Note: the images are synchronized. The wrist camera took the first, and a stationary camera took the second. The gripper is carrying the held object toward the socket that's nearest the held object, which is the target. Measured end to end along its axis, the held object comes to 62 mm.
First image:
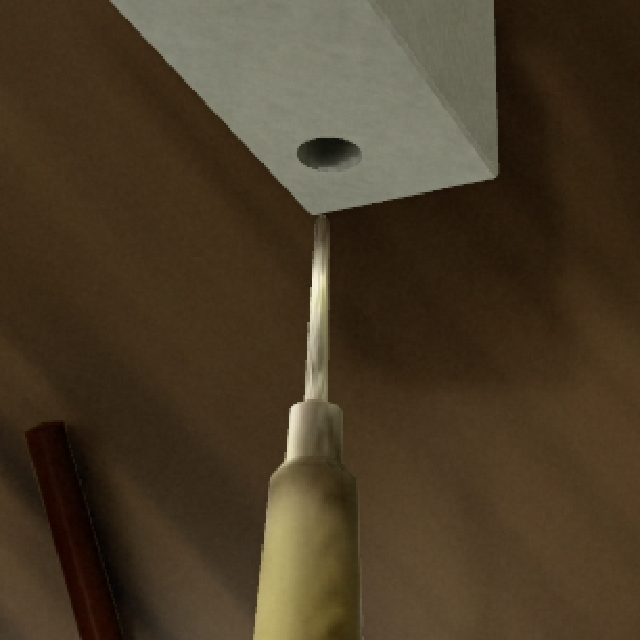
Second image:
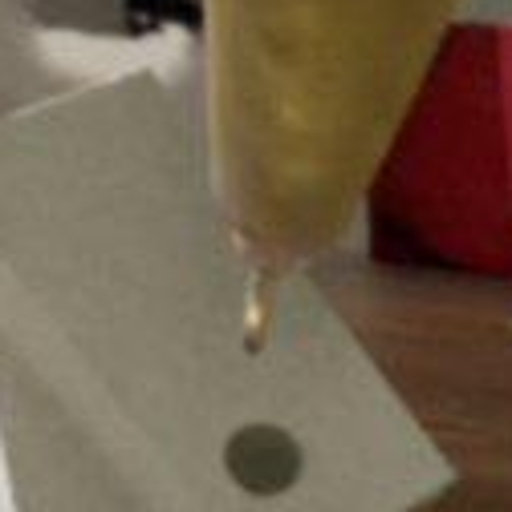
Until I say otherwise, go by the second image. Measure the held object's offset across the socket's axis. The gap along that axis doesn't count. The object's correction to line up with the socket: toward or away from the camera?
Toward
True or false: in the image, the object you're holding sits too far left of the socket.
True
